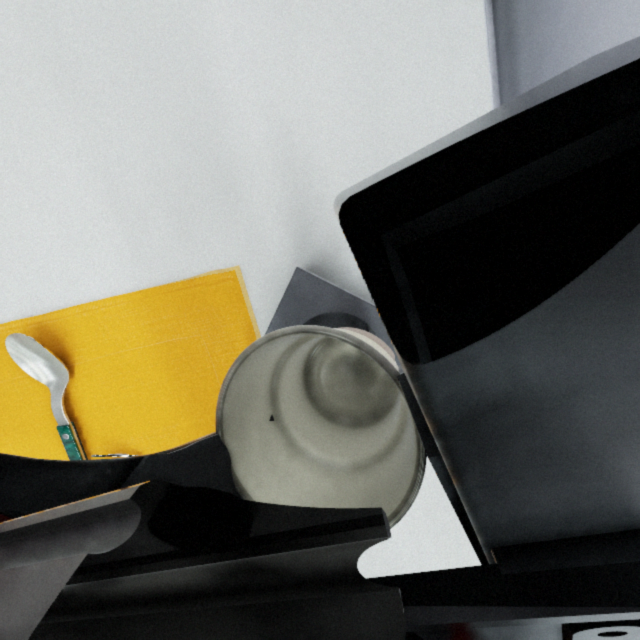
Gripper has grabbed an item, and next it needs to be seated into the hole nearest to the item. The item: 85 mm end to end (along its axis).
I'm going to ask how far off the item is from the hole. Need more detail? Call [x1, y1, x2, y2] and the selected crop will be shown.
[180, 230, 490, 540]
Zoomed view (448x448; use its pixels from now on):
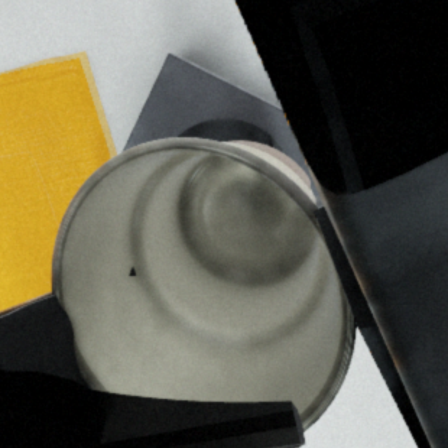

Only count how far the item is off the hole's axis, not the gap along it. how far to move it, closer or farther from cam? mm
closer, 7.1 mm

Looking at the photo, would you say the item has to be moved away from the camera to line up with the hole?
No

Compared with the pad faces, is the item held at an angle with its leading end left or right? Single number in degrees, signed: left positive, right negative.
-1

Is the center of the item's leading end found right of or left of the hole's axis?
right

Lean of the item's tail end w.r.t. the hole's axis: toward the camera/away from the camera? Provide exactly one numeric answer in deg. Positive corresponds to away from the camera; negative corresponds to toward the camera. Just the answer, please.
-13

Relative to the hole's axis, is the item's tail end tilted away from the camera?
no

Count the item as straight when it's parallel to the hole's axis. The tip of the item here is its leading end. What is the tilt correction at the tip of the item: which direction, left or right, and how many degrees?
Left, 14°

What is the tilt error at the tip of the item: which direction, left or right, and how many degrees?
Right, 14°
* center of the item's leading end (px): [244, 214]
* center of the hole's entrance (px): [224, 185]
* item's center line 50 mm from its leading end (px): [218, 250]
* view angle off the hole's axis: 20°
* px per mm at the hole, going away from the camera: 1.8
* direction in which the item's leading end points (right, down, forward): [0.28, -0.02, 0.96]
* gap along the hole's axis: 23.4 mm
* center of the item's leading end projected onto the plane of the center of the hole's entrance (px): [239, 195]
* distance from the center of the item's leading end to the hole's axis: 9.7 mm
